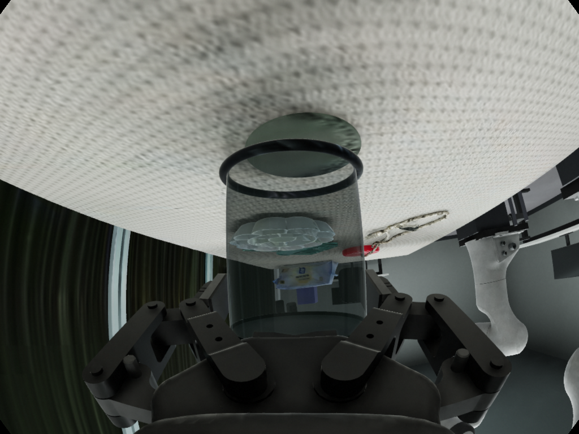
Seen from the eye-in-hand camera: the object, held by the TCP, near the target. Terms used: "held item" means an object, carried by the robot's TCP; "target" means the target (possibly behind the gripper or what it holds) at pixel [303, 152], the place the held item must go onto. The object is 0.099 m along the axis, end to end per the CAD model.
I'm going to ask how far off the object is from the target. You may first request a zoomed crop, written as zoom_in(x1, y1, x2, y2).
zoom_in(130, 50, 450, 370)
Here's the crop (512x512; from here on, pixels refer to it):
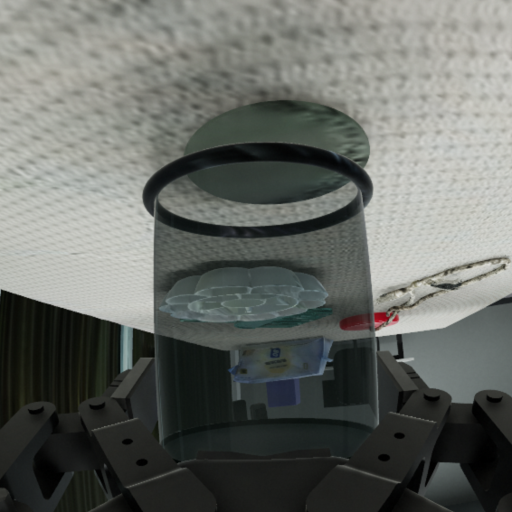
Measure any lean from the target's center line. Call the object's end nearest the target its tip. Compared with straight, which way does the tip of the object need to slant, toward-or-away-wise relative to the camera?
Away from the camera
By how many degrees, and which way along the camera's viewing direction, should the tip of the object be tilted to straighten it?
4.8° away from the camera
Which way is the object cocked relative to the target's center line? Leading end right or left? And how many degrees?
Right, 0.7°
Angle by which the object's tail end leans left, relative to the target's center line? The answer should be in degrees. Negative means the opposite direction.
0.7
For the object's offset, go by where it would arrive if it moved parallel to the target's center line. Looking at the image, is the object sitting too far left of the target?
Yes
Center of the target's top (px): [277, 164]
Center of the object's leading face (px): [257, 194]
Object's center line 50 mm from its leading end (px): [263, 319]
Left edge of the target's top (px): [185, 172]
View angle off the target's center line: 58.5°
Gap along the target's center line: 13.4 mm
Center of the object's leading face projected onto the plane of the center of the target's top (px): [255, 165]
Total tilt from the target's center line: 4.8°
